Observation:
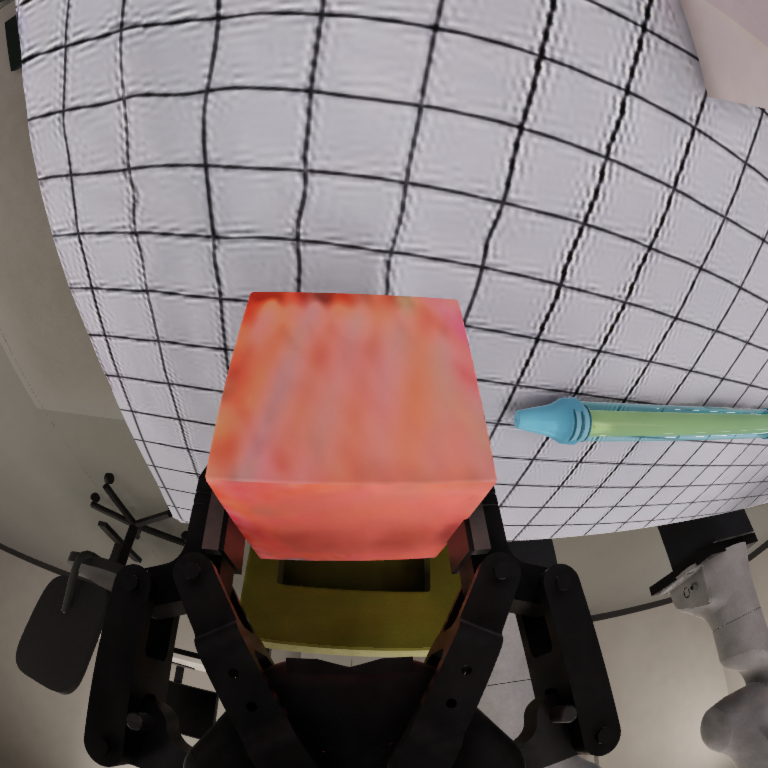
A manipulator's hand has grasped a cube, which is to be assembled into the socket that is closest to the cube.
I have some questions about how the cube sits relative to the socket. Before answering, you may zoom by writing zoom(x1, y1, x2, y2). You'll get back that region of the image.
zoom(180, 180, 590, 590)
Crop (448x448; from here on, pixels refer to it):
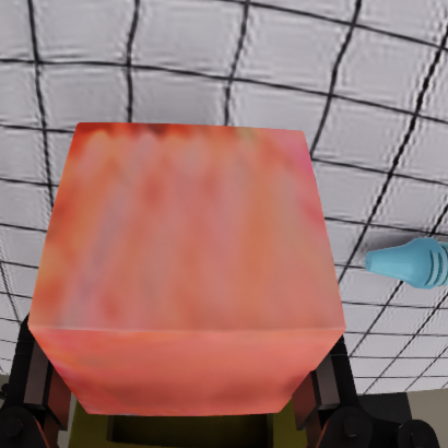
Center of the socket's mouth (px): (191, 374)
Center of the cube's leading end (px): (180, 330)
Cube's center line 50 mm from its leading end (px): (182, 253)
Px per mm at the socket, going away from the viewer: 1.9
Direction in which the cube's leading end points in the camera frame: [-0.10, 0.65, 0.76]
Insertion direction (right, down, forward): [-0.08, 0.74, 0.67]
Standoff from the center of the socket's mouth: 37.5 mm

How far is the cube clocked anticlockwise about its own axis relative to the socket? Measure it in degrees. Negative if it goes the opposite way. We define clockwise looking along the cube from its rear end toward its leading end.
4

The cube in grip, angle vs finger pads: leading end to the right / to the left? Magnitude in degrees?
Left, 1°

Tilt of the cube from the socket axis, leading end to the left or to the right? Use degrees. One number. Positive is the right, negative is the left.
-1

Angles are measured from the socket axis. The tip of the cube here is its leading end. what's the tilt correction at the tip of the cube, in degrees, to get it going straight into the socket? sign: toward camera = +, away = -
+7°

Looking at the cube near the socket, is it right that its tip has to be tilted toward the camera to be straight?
Yes

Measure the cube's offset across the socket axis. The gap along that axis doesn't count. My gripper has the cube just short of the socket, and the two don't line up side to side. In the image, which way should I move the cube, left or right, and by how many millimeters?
Right, 5.3 mm

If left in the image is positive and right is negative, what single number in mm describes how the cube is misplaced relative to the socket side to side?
+5.3 mm
